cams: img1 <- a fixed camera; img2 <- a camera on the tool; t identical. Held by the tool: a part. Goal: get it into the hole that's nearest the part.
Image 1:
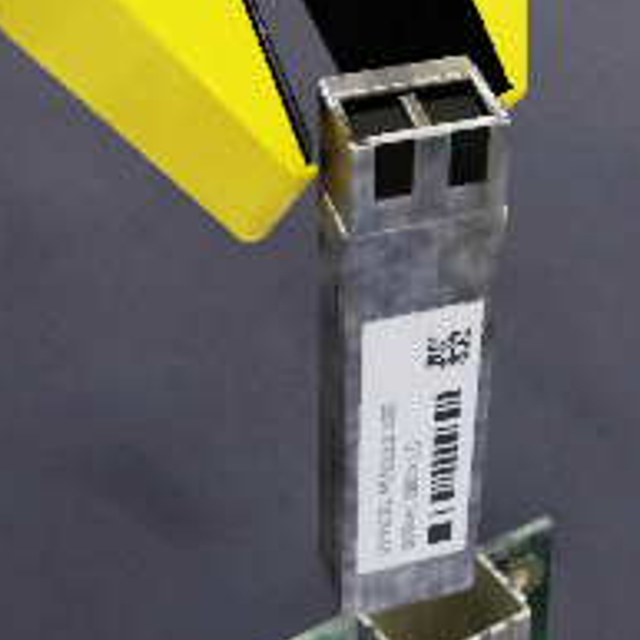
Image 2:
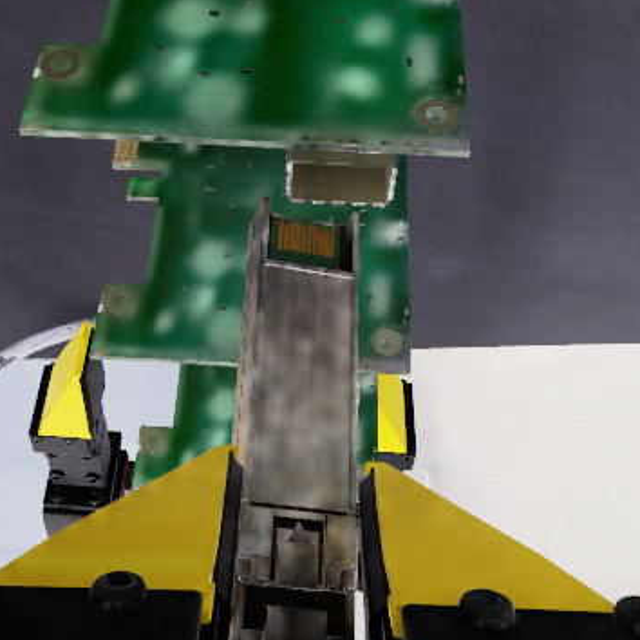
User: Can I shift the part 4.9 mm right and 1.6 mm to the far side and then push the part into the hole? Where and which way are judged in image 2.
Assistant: No. Tilt the part's back end 3° to the near side, pivoting on its leading end. Twist it 15° counterclockwise, as seen from its back end. Then make that move, and push it straight in.
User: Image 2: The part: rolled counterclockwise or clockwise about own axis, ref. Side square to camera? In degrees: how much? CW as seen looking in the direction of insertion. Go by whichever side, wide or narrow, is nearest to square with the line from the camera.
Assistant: clockwise, 15°
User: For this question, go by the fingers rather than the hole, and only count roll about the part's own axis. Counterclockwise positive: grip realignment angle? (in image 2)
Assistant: +14°
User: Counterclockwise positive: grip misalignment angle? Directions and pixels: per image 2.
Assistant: -14°
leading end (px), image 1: (394, 575)
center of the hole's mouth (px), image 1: (443, 608)
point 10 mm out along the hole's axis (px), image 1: (444, 538)
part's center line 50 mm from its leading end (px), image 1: (412, 170)
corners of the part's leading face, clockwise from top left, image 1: (315, 560), (445, 530), (474, 590), (341, 623)
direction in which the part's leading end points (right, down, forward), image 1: [-0.07, 0.72, 0.69]
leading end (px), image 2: (304, 213)
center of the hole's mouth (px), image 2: (340, 183)
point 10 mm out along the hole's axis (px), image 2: (338, 244)
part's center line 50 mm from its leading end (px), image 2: (285, 616)
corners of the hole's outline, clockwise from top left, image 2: (291, 161), (392, 166), (386, 203), (290, 199)
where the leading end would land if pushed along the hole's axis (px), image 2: (306, 175)
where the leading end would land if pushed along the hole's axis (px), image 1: (395, 619)
